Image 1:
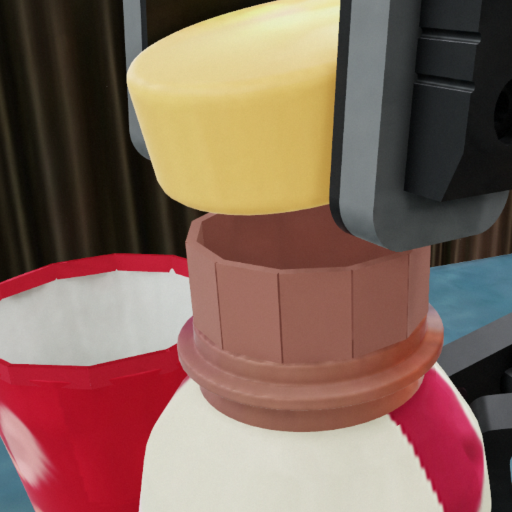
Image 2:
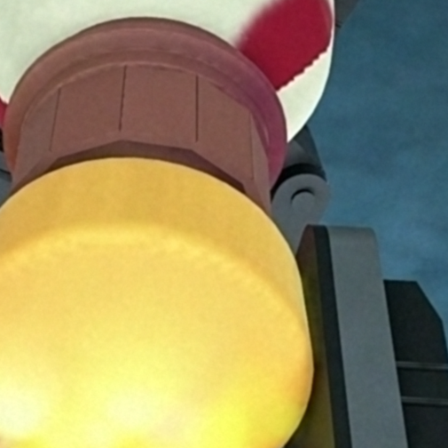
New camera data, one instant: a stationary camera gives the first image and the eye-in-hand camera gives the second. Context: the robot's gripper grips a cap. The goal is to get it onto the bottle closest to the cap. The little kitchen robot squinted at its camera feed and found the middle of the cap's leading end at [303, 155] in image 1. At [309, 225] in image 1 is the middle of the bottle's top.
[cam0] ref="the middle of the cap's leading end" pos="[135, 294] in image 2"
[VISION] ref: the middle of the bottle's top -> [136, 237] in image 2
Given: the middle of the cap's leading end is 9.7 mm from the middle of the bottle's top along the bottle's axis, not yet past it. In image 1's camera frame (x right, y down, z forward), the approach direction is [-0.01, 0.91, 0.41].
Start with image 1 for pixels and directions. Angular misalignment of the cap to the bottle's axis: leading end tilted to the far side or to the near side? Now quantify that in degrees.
far side, 7 degrees
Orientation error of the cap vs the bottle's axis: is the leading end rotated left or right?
right
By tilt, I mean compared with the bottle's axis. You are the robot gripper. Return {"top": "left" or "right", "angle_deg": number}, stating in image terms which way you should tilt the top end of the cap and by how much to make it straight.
{"top": "right", "angle_deg": 10}
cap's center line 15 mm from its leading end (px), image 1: [278, 39]
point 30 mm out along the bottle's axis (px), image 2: [118, 445]
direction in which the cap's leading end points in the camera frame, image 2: [0.08, -0.62, 0.78]
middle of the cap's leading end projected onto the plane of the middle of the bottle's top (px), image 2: [140, 235]
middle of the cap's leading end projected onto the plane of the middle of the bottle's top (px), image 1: [305, 224]
